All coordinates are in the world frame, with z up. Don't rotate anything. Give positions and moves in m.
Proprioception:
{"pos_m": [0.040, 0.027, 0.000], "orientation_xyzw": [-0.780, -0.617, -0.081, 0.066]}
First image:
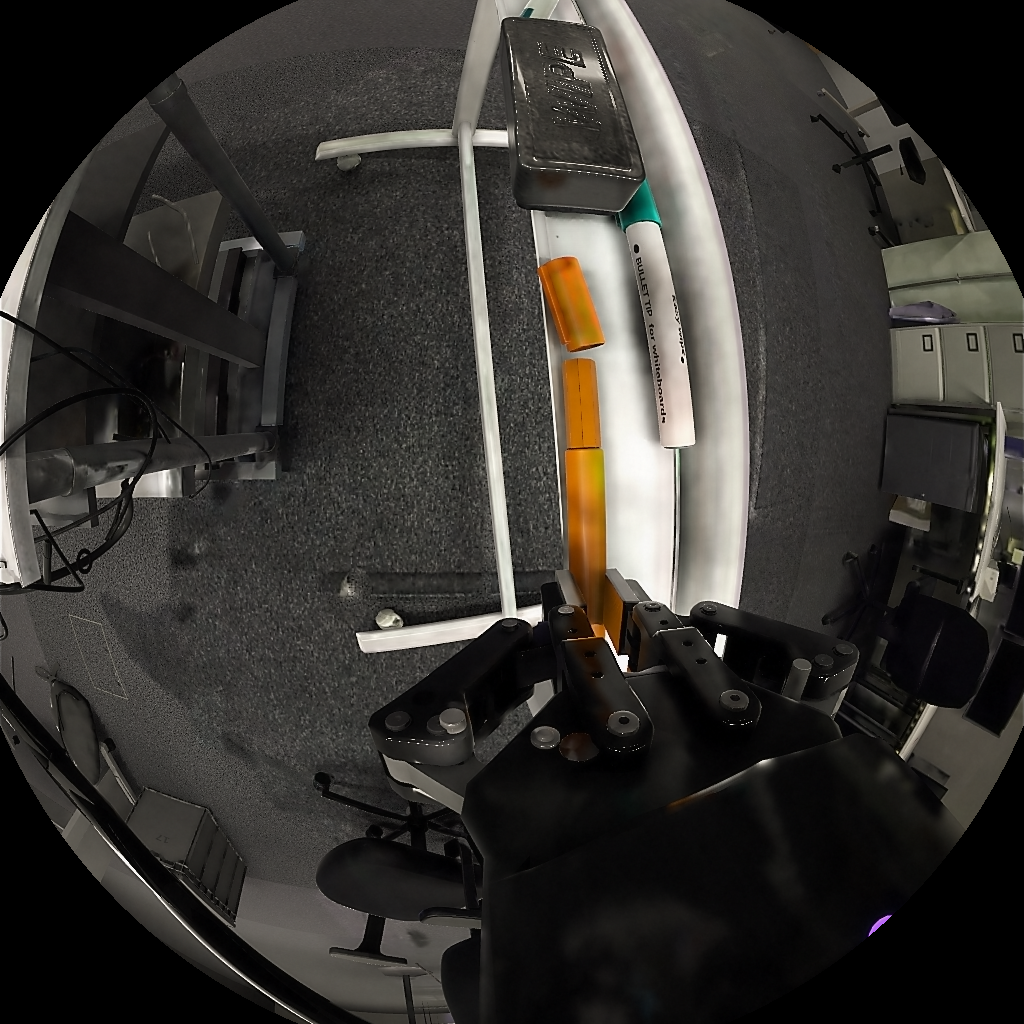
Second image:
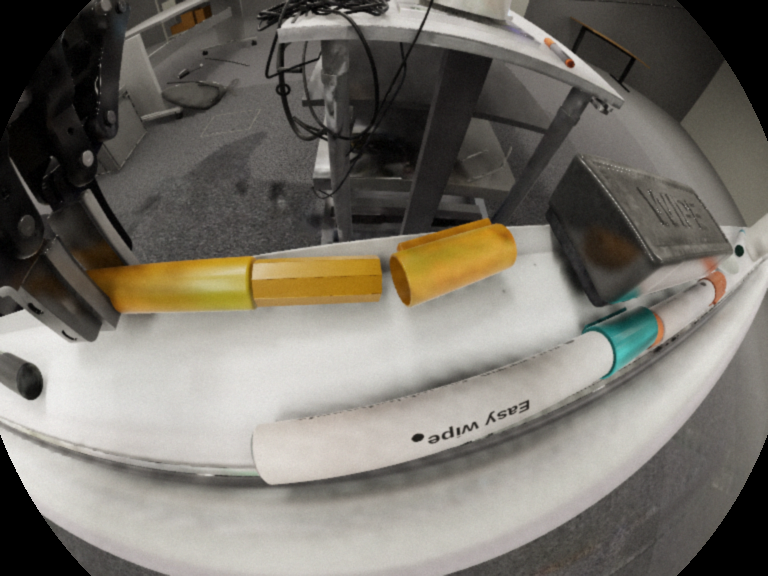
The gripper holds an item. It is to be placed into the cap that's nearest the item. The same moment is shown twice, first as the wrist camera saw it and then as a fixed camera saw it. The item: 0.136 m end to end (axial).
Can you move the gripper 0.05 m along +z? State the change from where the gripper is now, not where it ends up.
[0.000, 0.000, 0.050]
